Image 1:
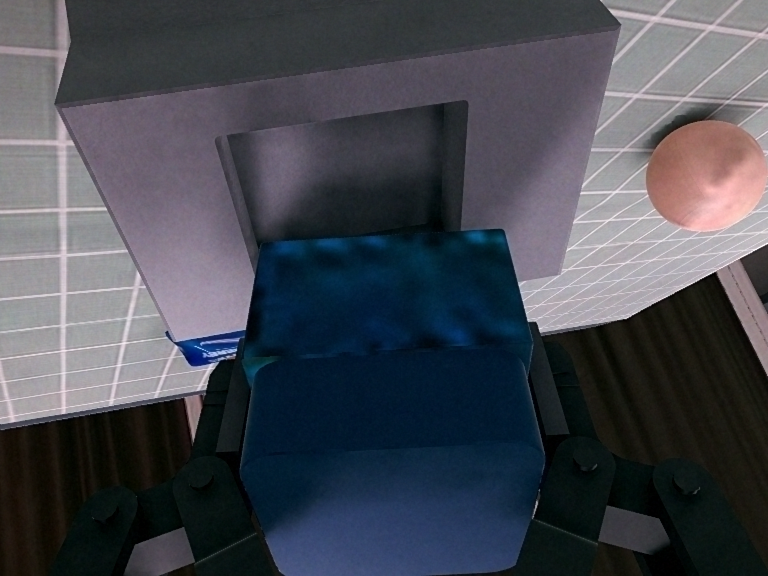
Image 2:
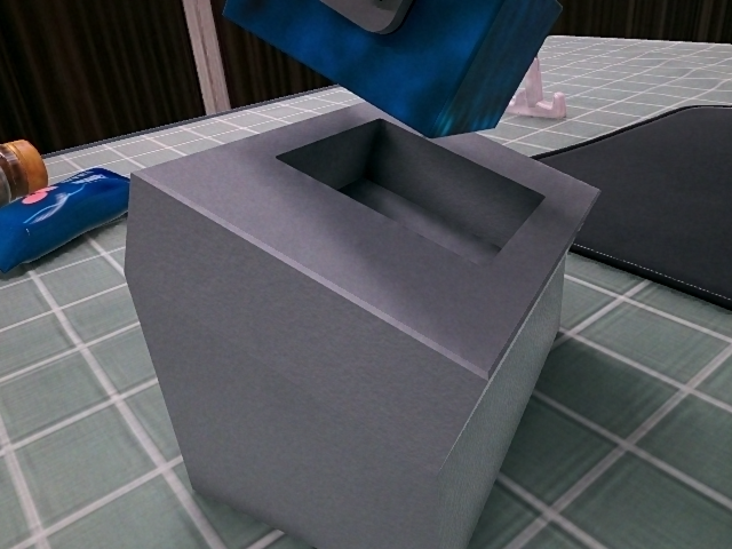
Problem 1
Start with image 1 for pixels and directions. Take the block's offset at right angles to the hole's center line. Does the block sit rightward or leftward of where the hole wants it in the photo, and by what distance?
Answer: Rightward, 2.5 mm
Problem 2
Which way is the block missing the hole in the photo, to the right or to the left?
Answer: It's missing it to the right.
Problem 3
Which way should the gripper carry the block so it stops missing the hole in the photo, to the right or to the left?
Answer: It should carry it to the left.
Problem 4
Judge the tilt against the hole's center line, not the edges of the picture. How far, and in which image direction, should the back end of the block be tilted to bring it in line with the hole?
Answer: 8° to the right
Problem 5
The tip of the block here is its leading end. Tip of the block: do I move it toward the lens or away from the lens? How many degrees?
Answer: Toward the lens, 6°
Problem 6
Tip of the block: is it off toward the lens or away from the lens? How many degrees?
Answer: Away from the lens, 6°
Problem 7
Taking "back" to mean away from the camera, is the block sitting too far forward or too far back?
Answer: too far back
